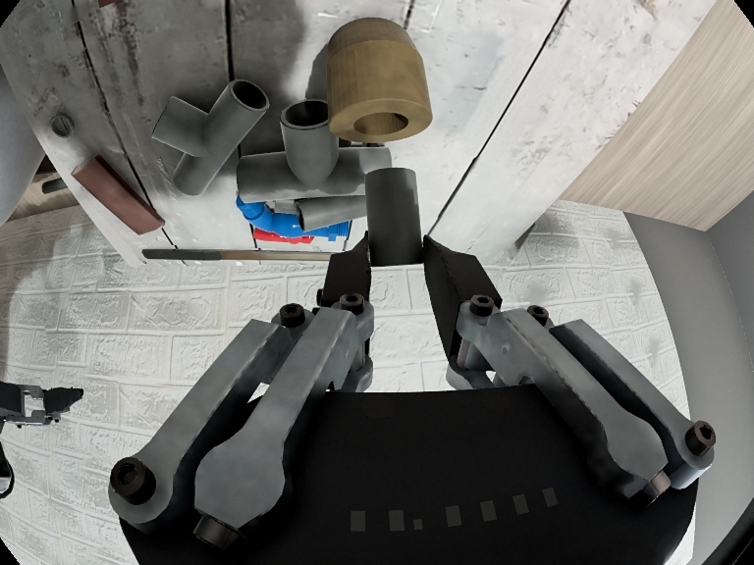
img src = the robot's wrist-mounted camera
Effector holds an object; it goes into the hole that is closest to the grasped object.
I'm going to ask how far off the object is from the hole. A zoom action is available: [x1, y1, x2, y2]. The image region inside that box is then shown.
[250, 40, 530, 320]
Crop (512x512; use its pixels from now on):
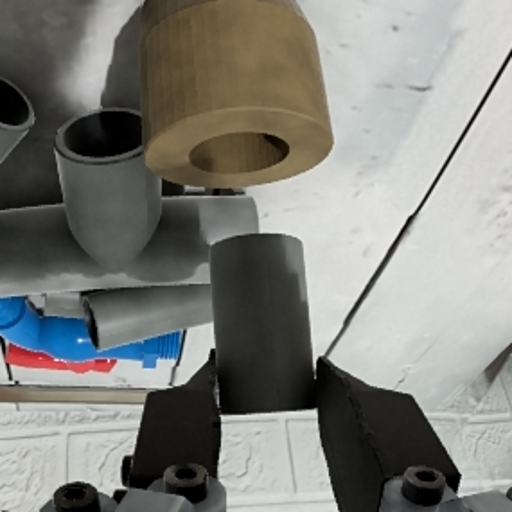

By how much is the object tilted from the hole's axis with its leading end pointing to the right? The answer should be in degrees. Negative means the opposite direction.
1
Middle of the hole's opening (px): [239, 154]
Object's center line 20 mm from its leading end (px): [262, 332]
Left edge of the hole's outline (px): [188, 159]
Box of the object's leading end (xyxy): [208, 232, 302, 259]
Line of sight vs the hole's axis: 65°
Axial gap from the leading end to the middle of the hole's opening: 24.0 mm
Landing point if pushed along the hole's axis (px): [245, 152]
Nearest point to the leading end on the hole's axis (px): [248, 248]
